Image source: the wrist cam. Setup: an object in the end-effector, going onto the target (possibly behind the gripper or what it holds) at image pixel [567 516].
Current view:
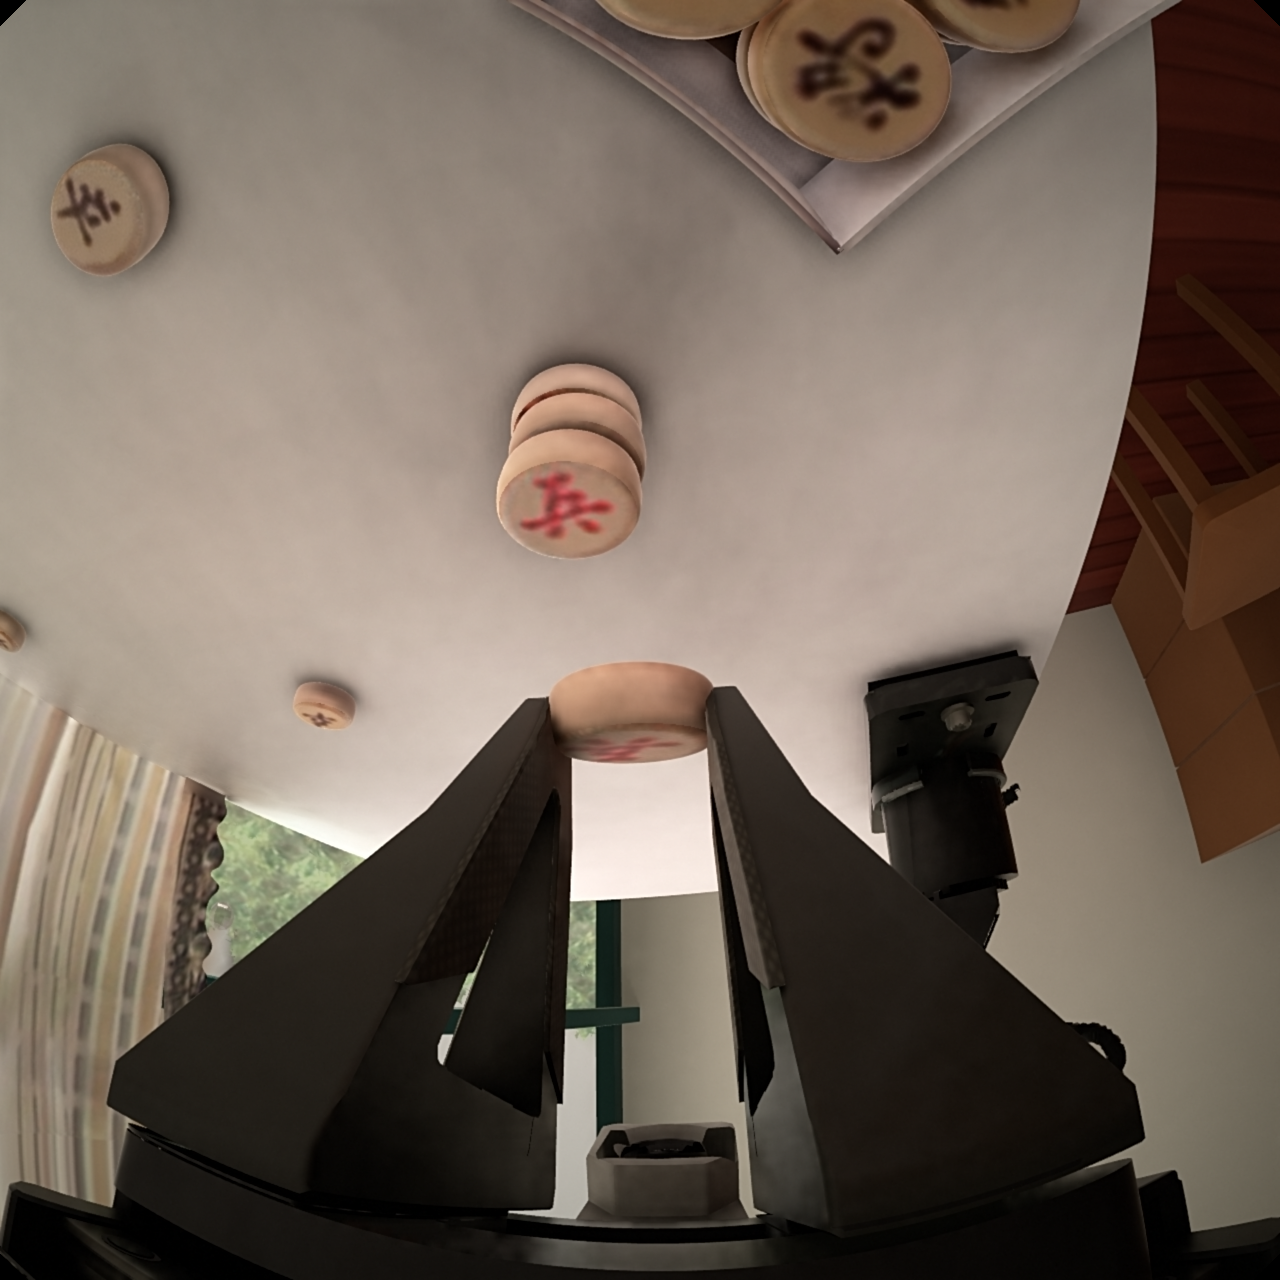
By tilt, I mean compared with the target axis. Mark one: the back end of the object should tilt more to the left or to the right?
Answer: left

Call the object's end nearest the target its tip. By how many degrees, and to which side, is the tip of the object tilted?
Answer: 2° to the left

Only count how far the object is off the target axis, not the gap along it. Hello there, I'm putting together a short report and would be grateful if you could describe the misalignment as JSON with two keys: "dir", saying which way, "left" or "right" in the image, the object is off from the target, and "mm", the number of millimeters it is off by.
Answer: {"dir": "right", "mm": 12}

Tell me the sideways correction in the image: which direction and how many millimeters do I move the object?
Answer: Left, 12 mm

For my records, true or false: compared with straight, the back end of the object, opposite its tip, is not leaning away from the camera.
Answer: False

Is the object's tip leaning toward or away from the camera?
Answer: It's leaning toward the camera.

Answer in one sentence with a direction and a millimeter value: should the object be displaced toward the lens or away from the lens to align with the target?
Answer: It should be displaced 7 mm toward the lens.

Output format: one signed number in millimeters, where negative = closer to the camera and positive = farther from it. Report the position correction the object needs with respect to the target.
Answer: -7
